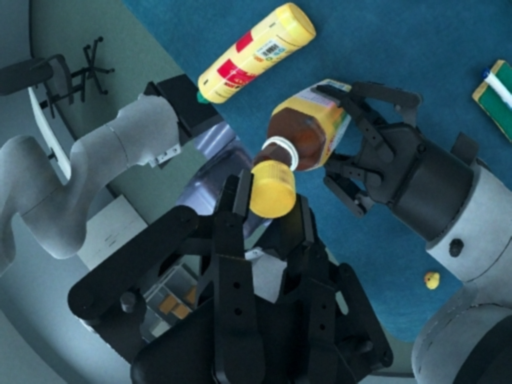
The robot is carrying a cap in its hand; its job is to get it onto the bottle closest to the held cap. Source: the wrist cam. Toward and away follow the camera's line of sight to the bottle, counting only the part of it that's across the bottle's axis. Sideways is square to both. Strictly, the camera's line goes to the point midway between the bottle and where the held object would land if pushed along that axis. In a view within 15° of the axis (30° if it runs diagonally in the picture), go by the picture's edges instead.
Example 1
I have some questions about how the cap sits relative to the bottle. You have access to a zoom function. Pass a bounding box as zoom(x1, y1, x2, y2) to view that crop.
zoom(210, 120, 330, 240)
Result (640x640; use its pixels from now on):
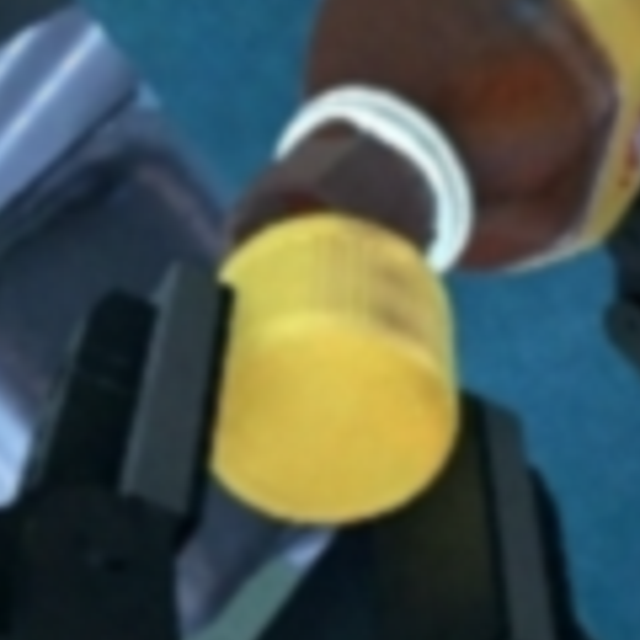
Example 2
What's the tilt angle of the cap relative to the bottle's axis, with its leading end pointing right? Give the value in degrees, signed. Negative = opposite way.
-21
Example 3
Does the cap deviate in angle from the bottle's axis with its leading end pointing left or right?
Left
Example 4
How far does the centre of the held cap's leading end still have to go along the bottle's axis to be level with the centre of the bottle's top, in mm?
12.2 mm
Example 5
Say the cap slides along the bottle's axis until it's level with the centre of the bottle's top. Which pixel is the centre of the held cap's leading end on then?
(370,271)
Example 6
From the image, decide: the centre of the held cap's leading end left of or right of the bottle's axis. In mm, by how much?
Right, 7.2 mm
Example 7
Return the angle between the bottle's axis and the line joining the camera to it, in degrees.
43°
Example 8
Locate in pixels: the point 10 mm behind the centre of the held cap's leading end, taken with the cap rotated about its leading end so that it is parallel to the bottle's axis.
(282,369)
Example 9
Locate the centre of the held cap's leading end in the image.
(324,322)
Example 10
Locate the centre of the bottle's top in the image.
(302,260)
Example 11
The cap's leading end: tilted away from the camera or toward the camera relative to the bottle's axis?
Away
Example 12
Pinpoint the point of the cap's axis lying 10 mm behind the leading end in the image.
(322,375)
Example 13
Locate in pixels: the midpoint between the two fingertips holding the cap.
(308,429)
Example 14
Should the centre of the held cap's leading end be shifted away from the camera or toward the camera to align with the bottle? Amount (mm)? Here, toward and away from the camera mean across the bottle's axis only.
Away, 6.6 mm
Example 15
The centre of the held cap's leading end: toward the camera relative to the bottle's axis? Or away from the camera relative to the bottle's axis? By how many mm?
Toward, 6.6 mm
